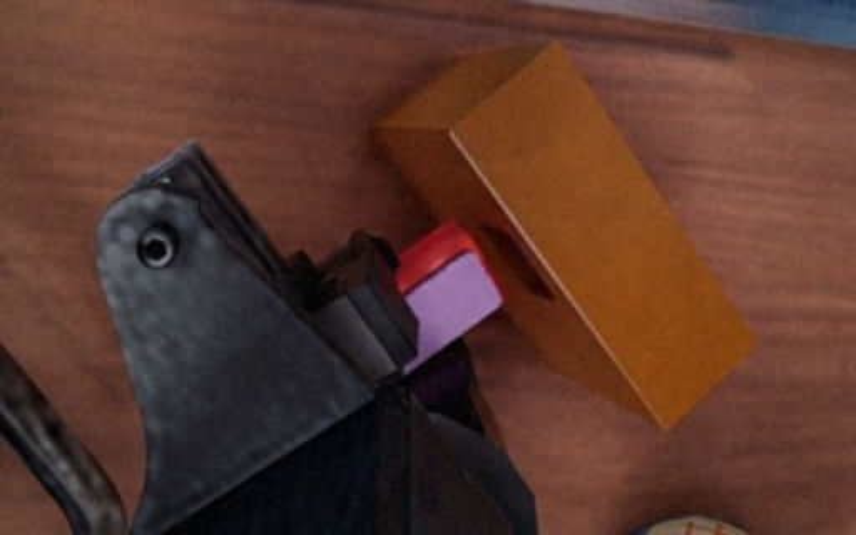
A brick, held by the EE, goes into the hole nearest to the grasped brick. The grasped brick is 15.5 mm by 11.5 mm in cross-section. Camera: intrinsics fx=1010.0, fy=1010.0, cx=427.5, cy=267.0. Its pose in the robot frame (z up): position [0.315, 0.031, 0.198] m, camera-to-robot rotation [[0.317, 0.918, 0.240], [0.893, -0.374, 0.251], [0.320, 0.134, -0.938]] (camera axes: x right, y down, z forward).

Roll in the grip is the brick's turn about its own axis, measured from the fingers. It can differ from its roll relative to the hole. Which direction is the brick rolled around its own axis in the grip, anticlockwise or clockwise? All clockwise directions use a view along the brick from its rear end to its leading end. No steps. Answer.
Clockwise
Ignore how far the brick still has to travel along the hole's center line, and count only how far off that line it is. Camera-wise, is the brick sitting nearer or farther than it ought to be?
farther
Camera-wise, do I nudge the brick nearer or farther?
nearer
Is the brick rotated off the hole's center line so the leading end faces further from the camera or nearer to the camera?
Nearer
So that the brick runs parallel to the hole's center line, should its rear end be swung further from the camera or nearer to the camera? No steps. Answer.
Nearer
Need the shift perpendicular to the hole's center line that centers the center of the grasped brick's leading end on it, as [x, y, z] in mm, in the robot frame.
[2.3, 0.8, 6.5]
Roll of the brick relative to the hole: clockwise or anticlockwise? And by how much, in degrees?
Clockwise, 13.6 deg
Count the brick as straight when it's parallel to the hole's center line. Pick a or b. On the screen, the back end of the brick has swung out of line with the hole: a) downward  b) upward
b
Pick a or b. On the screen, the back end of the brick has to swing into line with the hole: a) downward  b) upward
a
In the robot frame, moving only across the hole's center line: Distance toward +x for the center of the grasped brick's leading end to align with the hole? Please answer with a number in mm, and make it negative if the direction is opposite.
2.3
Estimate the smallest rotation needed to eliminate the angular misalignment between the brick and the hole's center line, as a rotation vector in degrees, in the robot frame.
[-6, -2, 3]
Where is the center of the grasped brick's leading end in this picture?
(481, 260)
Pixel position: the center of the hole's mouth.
(518, 262)
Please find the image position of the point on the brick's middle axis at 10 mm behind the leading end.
(437, 292)
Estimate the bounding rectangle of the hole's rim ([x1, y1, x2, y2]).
[477, 222, 559, 303]
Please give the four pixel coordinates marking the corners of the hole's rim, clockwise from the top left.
(477, 222), (505, 229), (559, 303), (529, 292)
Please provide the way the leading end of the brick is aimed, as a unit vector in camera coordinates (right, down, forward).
[0.81, -0.58, 0.08]
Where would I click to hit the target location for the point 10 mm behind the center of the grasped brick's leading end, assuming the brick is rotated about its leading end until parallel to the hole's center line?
(440, 296)
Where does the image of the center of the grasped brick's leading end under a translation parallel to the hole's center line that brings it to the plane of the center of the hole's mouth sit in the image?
(496, 247)
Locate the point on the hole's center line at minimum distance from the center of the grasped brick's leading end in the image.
(503, 275)
